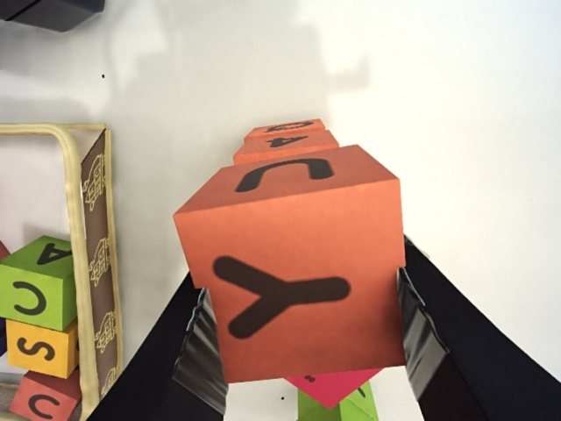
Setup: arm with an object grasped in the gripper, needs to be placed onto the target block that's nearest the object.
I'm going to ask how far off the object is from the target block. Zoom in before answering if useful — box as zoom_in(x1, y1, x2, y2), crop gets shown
zoom_in(150, 70, 420, 340)
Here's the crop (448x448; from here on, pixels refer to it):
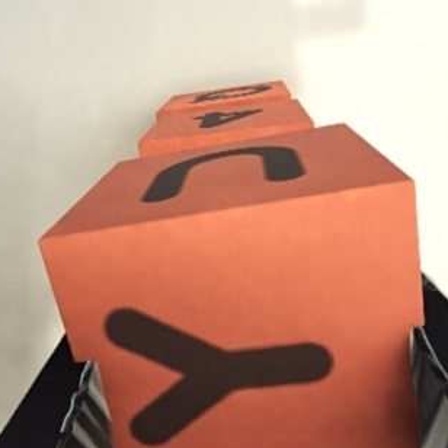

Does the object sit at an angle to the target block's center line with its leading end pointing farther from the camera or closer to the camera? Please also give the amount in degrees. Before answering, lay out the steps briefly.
If it were straight, the object would be seen about 23° from end-on
It's seen about 21° from end-on
Its back end leans 23 - 21 = 2° closer to the camera, so its leading end points farther from the camera
So: 2° farther

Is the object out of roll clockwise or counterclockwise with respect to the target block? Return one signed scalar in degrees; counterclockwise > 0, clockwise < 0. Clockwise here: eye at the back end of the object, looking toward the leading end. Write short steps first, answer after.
Across its leading end, its midline runs from (142, 264) to (356, 231)
Matched to the target block, that would run from (141, 258) to (357, 237)
So it's rolled about 3° counterclockwise
So: 3

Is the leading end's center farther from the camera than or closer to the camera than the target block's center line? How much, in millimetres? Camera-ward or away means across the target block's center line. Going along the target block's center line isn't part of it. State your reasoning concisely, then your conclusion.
Leading end at (247, 248), target block at (234, 216)
Gap along the axis ≈ 34.8 mm
Pushed straight on, it lands at (247, 202)
Its miss has a component of 14.3 px closer to the camera
Scale that way ≈ 3.28 px/mm
Offset = 14.3 / 3.28 = 4.4 mm
So: 4.4 mm closer

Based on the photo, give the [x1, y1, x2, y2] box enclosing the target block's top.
[135, 120, 325, 299]

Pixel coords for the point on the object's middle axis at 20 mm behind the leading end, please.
(248, 285)

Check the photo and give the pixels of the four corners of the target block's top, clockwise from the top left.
(135, 141), (315, 120), (325, 284), (164, 299)

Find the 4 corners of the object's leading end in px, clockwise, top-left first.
(117, 161), (345, 121), (366, 328), (165, 355)

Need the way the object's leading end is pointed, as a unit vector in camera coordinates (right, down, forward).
[0.05, -0.34, 0.94]

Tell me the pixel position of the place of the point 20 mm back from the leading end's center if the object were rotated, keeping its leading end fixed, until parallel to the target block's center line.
(248, 288)

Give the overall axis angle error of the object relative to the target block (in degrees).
1
